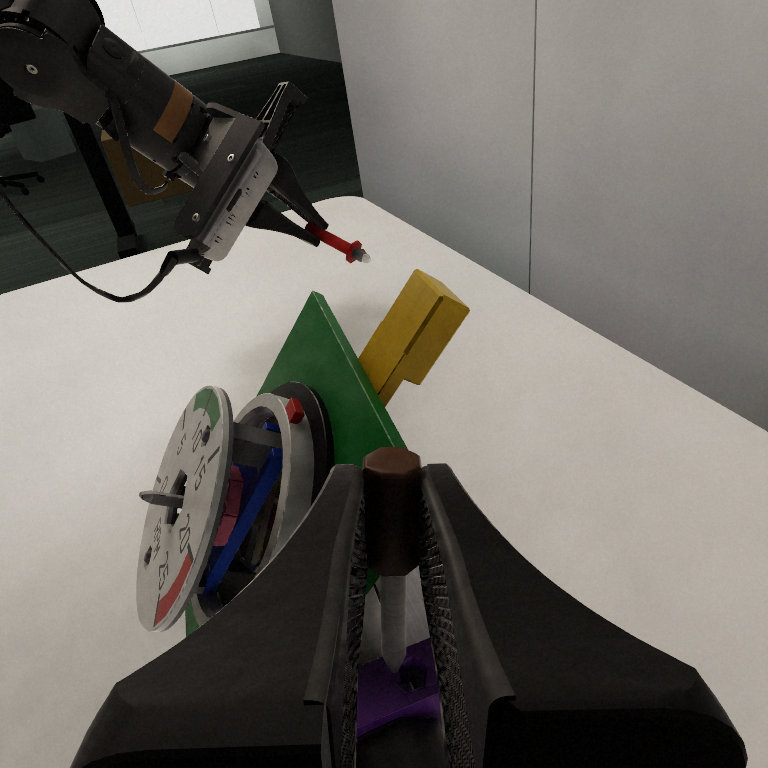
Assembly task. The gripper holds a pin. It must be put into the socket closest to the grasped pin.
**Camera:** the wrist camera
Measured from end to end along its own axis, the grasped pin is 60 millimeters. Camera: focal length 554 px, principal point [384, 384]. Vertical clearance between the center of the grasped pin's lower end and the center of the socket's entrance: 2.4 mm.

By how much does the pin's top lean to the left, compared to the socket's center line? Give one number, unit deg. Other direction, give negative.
-10

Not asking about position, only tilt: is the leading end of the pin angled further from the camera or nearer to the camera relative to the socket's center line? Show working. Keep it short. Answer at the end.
Leading end at [394, 669]
50 mm back along its center line: [392, 500]
If it were straight, that would be at [359, 542]
The difference has a component of 37.8 px further from the camera
At about 3.85 px/mm, that's 37.8 / 3.85 = 9.8 mm
Its top leans asin(9.8 / 50) = 11° that way, so its leading end points nearer to the camera
Final answer: nearer

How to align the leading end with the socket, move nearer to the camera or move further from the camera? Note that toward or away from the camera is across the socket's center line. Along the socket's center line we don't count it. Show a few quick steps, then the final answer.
Leading end at [394, 669], socket at [408, 674]
Gap along the axis ≈ 2.4 mm
Pushed straight in, it lands at [395, 674]
Its miss has a component of 3.9 px further from the camera
Scale that way ≈ 4.04 px/mm
Offset = 3.9 / 4.04 = 1.0 mm
Final answer: nearer

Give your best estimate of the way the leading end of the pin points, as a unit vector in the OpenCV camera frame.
[0.01, 0.92, 0.39]

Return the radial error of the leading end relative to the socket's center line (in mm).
3.4
